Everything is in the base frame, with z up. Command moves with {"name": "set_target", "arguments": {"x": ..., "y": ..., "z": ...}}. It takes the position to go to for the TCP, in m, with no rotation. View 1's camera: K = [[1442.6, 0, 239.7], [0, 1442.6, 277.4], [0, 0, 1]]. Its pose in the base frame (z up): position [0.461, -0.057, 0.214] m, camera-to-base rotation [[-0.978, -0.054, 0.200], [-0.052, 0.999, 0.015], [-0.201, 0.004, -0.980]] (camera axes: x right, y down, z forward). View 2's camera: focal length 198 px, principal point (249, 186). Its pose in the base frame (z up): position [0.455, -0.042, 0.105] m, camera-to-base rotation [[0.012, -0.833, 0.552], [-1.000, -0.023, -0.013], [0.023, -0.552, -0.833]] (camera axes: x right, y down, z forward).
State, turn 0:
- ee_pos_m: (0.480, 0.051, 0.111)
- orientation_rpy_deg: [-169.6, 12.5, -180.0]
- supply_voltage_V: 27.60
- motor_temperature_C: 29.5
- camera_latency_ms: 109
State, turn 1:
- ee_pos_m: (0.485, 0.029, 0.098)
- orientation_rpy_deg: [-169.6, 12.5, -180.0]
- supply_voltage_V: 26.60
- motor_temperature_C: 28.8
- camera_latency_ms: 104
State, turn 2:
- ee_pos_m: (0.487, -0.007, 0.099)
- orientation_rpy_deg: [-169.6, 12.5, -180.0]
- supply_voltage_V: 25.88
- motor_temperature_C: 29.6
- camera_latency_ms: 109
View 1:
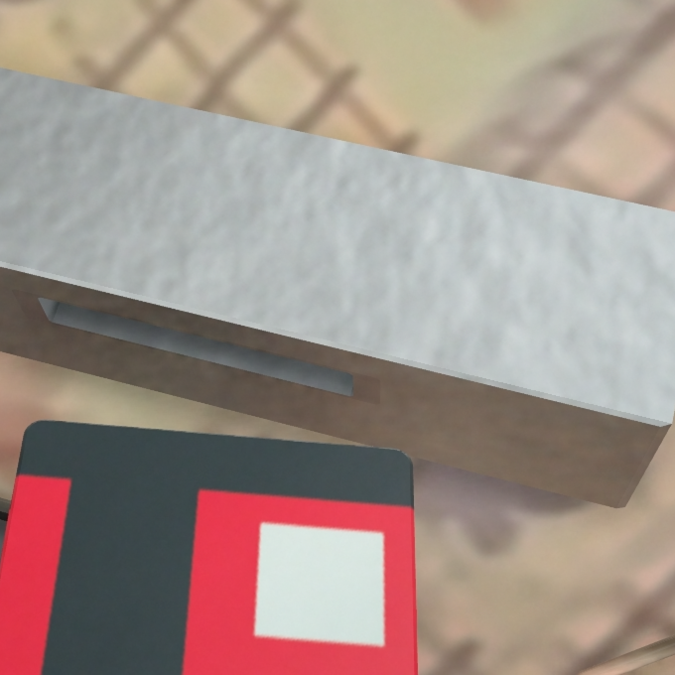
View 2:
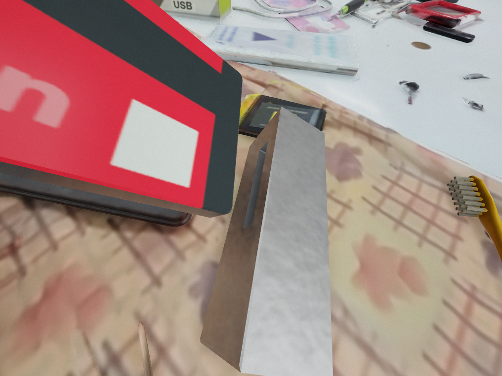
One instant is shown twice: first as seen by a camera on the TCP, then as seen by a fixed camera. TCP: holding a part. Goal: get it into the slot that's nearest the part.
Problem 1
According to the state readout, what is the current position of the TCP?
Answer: (0.487, -0.007, 0.099)
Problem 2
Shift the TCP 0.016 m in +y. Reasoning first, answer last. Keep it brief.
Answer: Now at (0.487, -0.007, 0.099)
Move by (0.000, 0.016, 0.000)
x: 0.487 + 0.000 = 0.487
y: -0.007 + 0.016 = 0.009
z: 0.099 + 0.000 = 0.099
So: {"name": "set_target", "arguments": {"x": 0.487, "y": 0.009, "z": 0.099}}
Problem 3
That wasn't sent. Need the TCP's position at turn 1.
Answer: (0.485, 0.029, 0.098)
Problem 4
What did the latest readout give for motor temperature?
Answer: 29.6 C
